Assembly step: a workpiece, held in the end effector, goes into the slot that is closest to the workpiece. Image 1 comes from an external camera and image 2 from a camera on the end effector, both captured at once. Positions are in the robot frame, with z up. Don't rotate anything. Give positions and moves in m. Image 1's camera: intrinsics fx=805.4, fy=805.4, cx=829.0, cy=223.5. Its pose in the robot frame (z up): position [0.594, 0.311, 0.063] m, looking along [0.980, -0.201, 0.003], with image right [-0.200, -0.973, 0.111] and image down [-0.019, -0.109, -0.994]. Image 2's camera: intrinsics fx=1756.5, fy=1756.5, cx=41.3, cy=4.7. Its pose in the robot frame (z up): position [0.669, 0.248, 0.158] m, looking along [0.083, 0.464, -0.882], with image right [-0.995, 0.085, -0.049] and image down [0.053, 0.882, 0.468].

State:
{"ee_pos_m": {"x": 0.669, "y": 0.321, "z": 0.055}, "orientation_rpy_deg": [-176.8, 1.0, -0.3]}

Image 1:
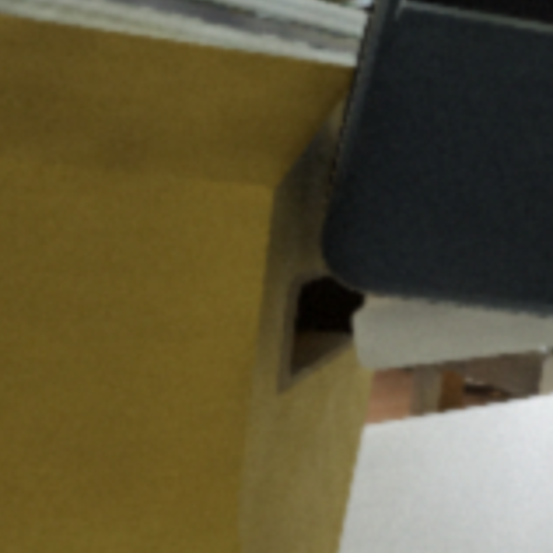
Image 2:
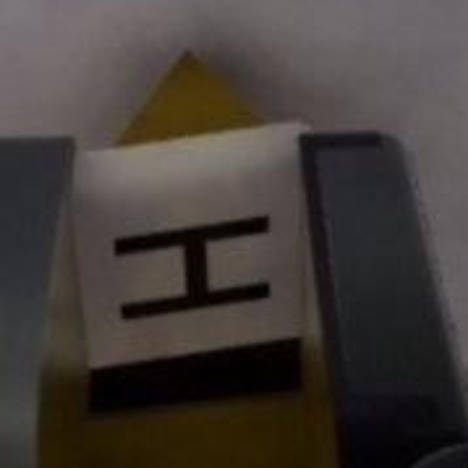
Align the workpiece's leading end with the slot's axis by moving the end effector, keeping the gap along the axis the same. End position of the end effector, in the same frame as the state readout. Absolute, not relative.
{"x": 0.669, "y": 0.321, "z": 0.055}

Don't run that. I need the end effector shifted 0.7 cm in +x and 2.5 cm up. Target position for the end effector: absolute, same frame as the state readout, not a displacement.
{"x": 0.676, "y": 0.321, "z": 0.080}
